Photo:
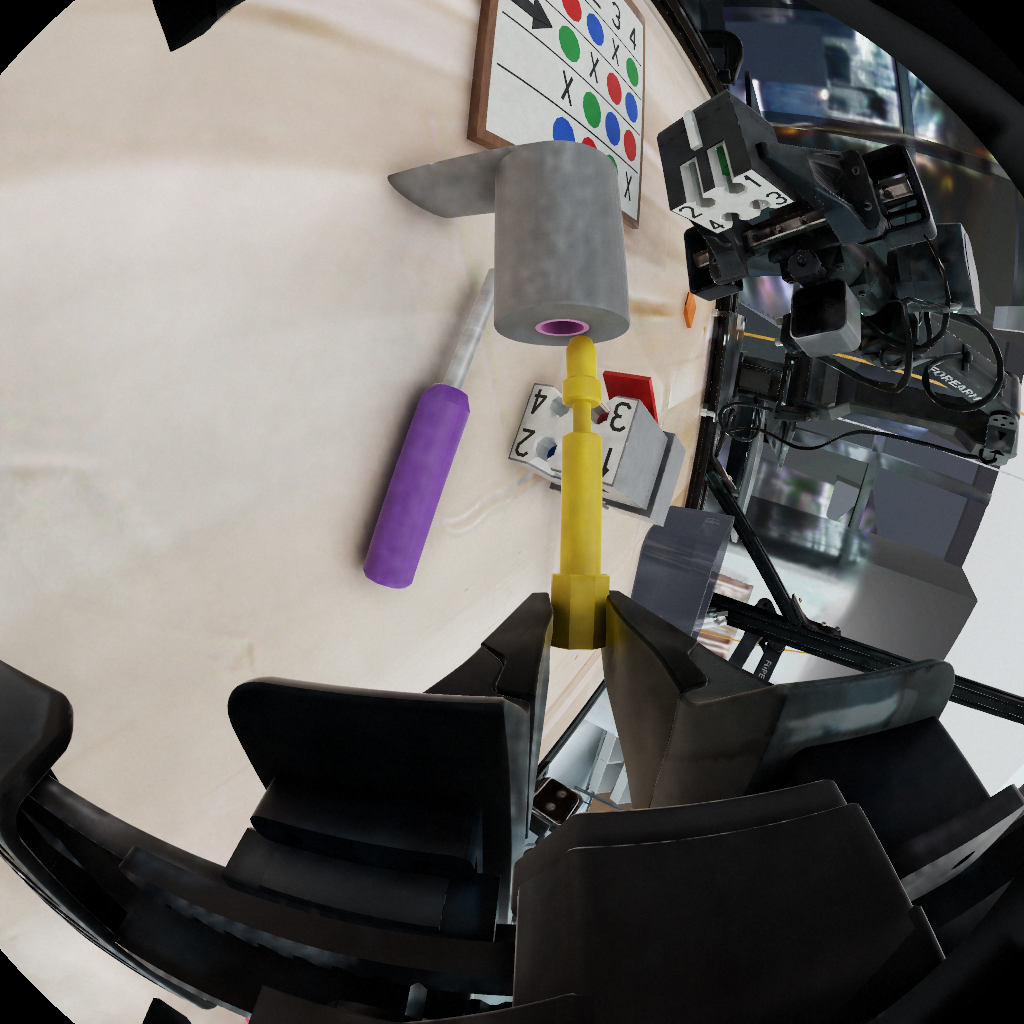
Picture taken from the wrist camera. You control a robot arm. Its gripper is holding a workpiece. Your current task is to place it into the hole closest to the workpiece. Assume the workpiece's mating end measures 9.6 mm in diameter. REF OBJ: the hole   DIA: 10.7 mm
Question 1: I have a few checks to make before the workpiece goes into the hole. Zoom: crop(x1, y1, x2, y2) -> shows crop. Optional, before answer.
crop(470, 260, 700, 490)
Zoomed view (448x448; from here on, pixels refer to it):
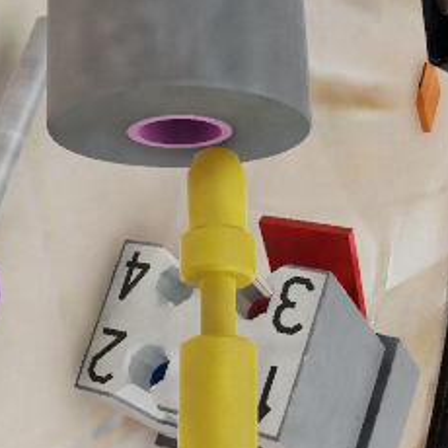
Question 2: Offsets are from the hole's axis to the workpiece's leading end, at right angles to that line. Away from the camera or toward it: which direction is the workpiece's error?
Away from the camera.
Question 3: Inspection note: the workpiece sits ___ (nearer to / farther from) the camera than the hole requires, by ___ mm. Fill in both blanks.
Farther from, 3.3 mm
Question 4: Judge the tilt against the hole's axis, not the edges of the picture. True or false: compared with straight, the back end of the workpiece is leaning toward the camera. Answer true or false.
true
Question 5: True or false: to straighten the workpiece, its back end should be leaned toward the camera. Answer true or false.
false
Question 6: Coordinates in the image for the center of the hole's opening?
(179, 132)
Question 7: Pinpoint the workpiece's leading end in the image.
(215, 154)
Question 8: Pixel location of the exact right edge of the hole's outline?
(222, 131)
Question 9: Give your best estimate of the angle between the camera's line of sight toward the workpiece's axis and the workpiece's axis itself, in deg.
64°
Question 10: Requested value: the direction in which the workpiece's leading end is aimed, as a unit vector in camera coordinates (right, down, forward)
[0.03, -1.00, 0.08]
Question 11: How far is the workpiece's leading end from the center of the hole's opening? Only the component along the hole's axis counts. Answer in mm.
2.1 mm
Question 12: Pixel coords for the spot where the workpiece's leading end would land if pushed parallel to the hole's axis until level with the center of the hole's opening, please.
(215, 139)
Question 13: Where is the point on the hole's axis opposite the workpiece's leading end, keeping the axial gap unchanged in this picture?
(180, 147)
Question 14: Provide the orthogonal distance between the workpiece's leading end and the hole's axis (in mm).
5.6 mm
